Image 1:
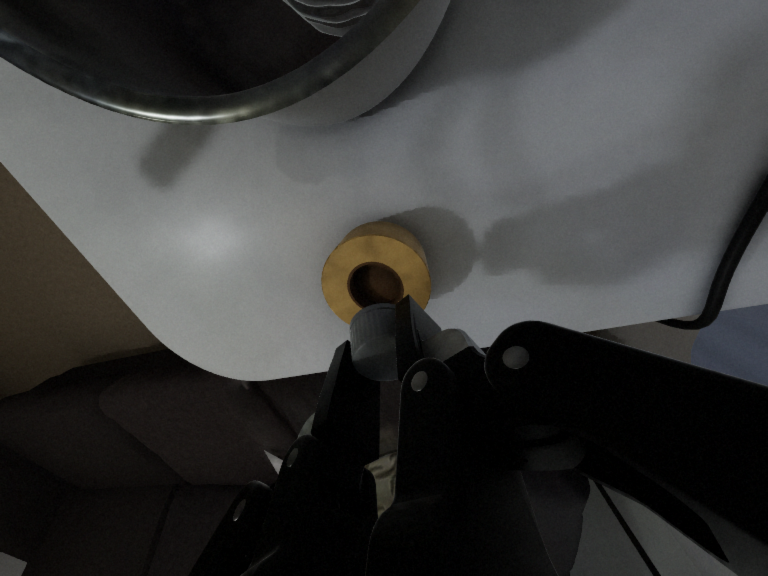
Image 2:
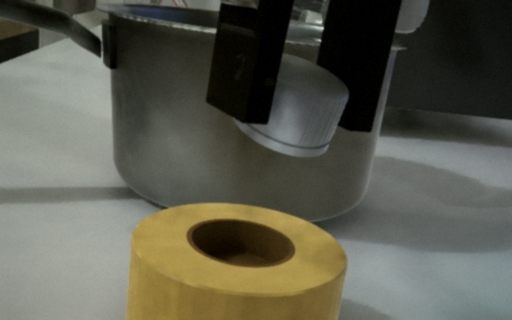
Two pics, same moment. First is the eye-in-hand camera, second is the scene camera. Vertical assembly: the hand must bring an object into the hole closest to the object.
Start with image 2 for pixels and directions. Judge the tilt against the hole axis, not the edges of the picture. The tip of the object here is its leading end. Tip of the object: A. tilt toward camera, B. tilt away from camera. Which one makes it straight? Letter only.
A
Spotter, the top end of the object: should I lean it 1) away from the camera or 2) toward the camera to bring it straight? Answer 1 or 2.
1
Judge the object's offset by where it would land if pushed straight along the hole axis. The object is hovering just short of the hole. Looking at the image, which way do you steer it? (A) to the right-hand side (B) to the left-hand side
B
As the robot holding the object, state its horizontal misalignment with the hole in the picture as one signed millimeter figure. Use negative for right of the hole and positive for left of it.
-6.7 mm
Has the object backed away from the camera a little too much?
No
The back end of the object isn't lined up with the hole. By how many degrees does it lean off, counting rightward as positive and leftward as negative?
+11°
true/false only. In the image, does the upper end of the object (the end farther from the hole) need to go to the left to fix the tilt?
true
